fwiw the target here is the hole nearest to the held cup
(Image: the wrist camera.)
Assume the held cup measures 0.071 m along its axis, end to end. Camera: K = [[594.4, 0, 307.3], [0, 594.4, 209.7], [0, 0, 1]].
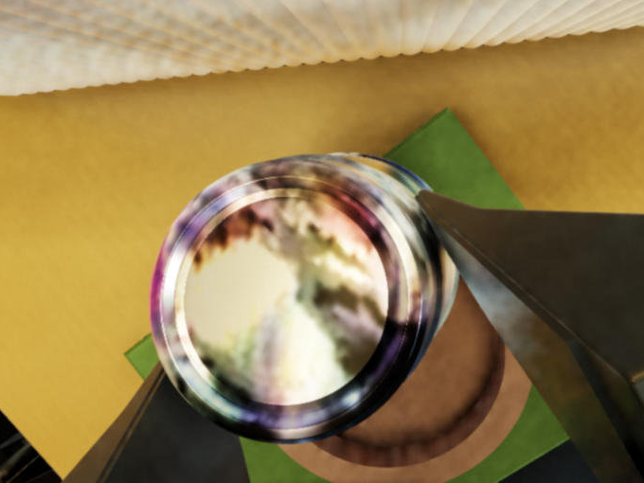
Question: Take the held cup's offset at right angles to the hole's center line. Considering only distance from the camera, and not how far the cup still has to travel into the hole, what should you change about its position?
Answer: Move it farther from the camera
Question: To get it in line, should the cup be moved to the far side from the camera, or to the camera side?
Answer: To the far side from the camera, 27.4 mm.
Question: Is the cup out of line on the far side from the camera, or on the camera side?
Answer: On the camera side, 27.4 mm.
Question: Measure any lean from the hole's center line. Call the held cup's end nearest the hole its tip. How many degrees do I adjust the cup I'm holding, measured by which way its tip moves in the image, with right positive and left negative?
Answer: -5°
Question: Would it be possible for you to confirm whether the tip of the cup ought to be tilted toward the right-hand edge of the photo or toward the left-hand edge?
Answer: It ought to be tilted toward the left-hand edge.
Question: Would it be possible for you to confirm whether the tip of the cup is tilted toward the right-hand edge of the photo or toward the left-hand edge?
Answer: It is tilted toward the right-hand edge.
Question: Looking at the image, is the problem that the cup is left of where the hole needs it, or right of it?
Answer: It's left of it.
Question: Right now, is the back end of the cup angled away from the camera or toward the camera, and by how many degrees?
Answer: Toward the camera, 7 degrees
